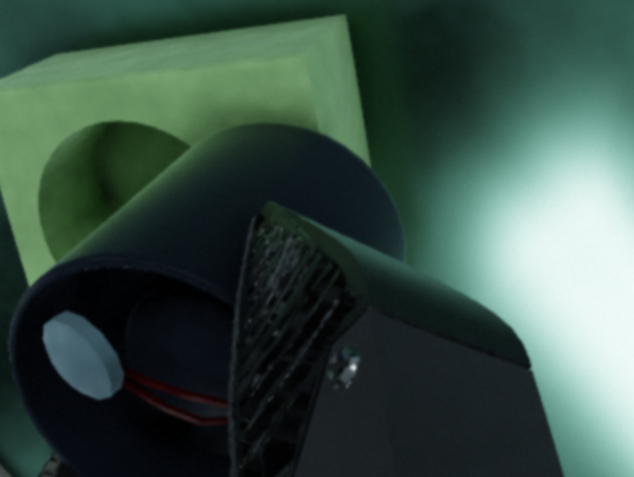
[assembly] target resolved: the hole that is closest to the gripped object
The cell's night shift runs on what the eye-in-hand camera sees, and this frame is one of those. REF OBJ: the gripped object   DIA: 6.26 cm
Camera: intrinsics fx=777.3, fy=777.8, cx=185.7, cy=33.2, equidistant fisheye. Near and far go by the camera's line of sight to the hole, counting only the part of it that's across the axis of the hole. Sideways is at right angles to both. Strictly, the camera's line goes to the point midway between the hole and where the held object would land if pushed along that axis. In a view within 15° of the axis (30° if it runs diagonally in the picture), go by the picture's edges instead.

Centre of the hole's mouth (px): [137, 232]
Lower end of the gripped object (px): [280, 239]
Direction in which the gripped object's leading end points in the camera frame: [0.40, -0.22, 0.89]
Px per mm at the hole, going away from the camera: 2.9
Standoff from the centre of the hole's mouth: 2.8 mm
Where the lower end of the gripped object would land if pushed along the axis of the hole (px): [283, 234]
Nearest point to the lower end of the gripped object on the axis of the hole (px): [132, 237]
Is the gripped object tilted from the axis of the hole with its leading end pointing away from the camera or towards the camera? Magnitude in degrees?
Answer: 0 deg
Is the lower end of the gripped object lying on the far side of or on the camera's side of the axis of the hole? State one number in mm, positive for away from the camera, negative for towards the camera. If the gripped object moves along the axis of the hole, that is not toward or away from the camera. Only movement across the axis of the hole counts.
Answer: -29.8
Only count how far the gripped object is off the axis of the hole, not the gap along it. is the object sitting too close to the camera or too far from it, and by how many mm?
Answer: too close to the camera, 29.8 mm
